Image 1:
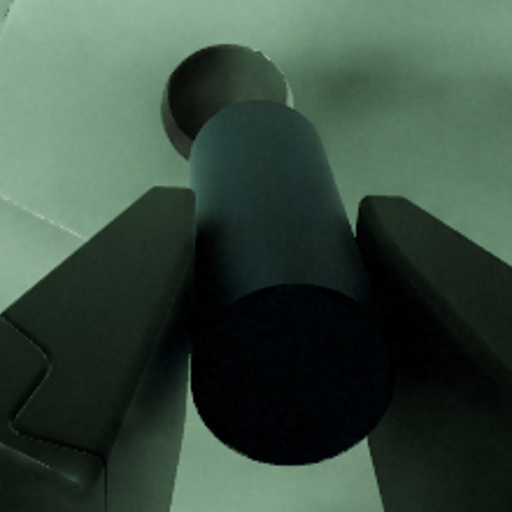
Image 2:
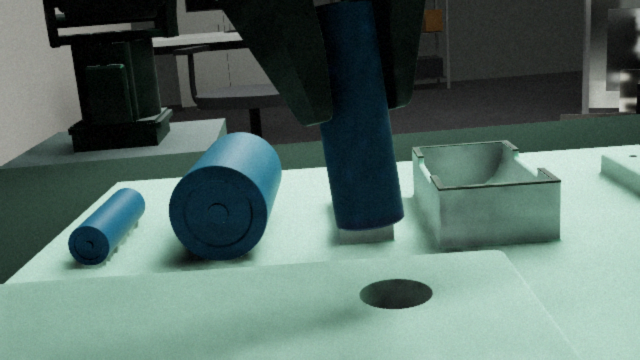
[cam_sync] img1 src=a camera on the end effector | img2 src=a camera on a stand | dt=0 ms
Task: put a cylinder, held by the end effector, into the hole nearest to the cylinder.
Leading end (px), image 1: (257,163)
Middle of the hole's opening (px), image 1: (227,109)
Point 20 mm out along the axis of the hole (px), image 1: (226,138)
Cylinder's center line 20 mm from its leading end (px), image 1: (268,231)
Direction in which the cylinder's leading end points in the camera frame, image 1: [-0.01, -0.31, 0.95]
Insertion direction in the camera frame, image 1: [0.03, -0.18, 0.98]
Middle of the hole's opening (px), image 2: (395,293)
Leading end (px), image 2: (370,222)
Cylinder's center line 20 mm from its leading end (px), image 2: (356,136)
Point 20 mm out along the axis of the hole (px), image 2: (391,210)
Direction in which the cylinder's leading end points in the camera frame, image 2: [0.17, 0.98, 0.14]
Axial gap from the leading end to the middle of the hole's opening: 17 mm
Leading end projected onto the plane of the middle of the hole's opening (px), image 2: (374,291)
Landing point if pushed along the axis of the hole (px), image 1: (254,136)
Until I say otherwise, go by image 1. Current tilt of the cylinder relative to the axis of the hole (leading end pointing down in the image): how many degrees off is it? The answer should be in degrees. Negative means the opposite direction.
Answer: -8
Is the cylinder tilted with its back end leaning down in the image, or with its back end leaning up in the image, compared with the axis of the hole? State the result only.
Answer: Down
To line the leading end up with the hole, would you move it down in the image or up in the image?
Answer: Up
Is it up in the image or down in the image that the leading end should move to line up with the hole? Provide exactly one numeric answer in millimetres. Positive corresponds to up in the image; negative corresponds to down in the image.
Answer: +4
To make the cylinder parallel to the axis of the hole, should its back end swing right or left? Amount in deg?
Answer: 2 deg left
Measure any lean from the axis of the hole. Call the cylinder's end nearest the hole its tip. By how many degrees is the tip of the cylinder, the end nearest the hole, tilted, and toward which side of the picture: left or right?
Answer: 2° to the left
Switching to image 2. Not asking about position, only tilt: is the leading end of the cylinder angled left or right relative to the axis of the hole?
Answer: Right
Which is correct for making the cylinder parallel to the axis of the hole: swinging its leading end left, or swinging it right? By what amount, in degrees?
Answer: 6 deg left
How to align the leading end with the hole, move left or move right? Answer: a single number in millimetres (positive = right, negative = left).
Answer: +5
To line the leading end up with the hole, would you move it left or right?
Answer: Right
